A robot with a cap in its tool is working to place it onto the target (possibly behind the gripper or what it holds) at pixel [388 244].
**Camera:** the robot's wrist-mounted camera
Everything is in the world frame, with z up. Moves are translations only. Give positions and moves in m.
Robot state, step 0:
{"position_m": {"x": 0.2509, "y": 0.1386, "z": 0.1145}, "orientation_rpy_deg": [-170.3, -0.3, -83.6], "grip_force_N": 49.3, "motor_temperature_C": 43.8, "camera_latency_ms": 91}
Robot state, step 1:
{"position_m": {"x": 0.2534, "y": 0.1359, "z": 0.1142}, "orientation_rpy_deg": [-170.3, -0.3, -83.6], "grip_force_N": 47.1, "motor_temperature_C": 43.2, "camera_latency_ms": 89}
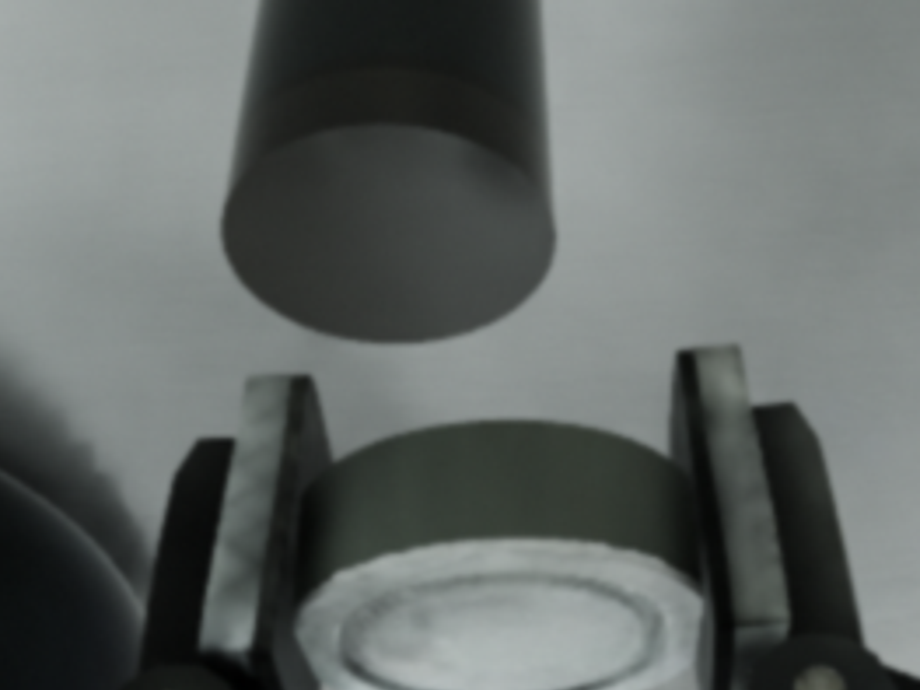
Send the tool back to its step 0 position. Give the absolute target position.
{"x": 0.2509, "y": 0.1386, "z": 0.1145}
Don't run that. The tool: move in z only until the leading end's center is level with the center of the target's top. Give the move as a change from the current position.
{"x": 0.0000, "y": 0.0000, "z": -0.0403}
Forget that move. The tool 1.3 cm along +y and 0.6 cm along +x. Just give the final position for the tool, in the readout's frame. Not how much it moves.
{"x": 0.2594, "y": 0.1489, "z": 0.1142}
